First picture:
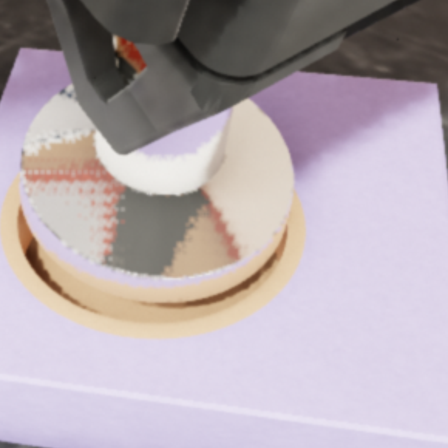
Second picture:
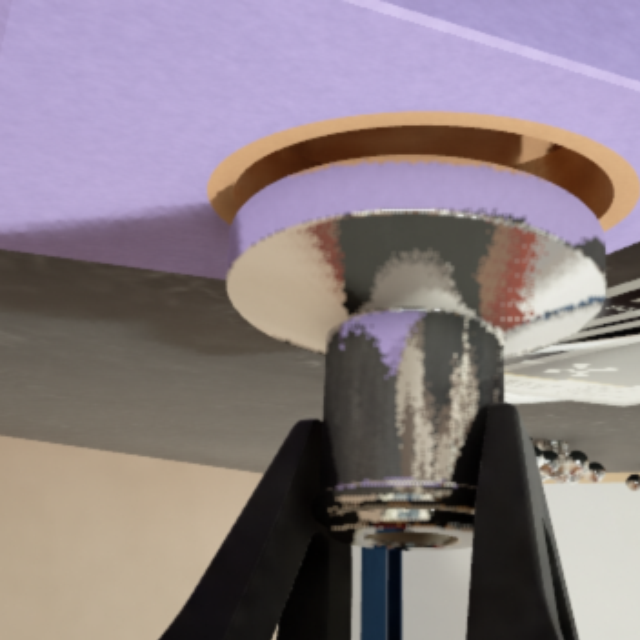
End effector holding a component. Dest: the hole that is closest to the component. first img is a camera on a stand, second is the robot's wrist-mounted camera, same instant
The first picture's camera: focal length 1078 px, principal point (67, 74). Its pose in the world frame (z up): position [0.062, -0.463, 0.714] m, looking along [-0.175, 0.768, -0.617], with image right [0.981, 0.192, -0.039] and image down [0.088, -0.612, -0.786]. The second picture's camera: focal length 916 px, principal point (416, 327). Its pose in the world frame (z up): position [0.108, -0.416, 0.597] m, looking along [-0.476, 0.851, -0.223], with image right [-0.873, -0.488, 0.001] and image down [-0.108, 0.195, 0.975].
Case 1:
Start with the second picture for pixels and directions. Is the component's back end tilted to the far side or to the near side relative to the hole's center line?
Near side
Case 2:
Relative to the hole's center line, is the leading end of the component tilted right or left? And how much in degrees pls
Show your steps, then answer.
Leading end at (417, 255)
30 mm back along its center line: (413, 446)
If it were straight, that would be at (417, 452)
The difference has a component of 3.3 px left
At about 6.99 px/mm, that's 3.3 / 6.99 = 0.5 mm
Its back end leans asin(0.5 / 30) = 1° that way, so its leading end points right
Answer: Right, 1 degree
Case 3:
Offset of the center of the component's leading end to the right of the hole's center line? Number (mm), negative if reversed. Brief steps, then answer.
Leading end at (417, 255), hole at (423, 206)
Gap along the axis ≈ 7.4 mm
Pushed straight in, it lands at (416, 209)
Its miss has a component of 6.5 px left
Scale that way ≈ 6.49 px/mm
Offset = 6.5 / 6.49 = 1.0 mm
Answer: -1.0
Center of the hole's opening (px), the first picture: (151, 216)
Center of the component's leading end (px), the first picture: (153, 186)
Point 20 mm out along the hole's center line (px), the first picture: (152, 146)
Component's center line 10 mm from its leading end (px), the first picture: (158, 156)
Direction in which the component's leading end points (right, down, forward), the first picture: [-0.03, 0.69, 0.73]
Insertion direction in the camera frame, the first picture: [0.04, 0.79, 0.62]
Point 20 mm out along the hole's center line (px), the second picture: (423, 334)
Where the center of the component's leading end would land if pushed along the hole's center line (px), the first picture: (153, 211)
